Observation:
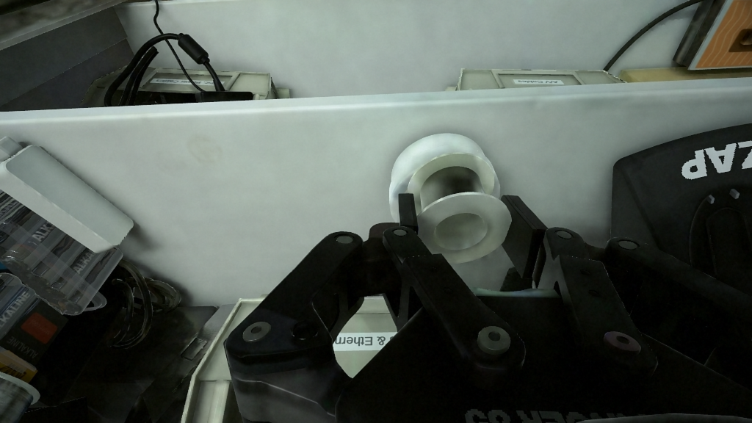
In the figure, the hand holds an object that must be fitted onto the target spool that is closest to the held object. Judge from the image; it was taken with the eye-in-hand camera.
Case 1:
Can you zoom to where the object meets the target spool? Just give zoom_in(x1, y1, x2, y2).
zoom_in(300, 80, 530, 310)
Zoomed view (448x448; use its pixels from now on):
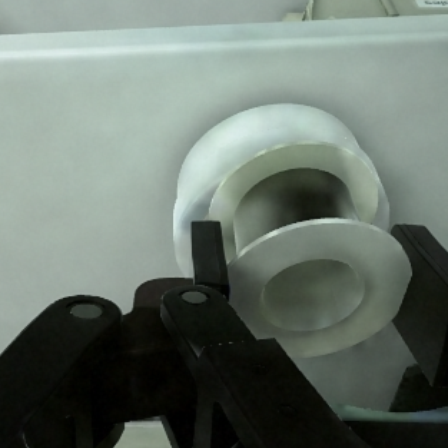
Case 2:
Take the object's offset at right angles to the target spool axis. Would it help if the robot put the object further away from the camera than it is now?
Yes
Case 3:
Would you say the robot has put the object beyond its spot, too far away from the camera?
No
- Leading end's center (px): [291, 211]
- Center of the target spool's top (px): [280, 241]
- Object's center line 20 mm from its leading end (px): [302, 262]
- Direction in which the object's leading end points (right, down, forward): [0.02, -0.67, 0.74]
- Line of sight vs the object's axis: 39°
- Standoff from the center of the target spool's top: 2 mm
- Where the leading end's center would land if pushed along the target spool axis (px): [290, 206]
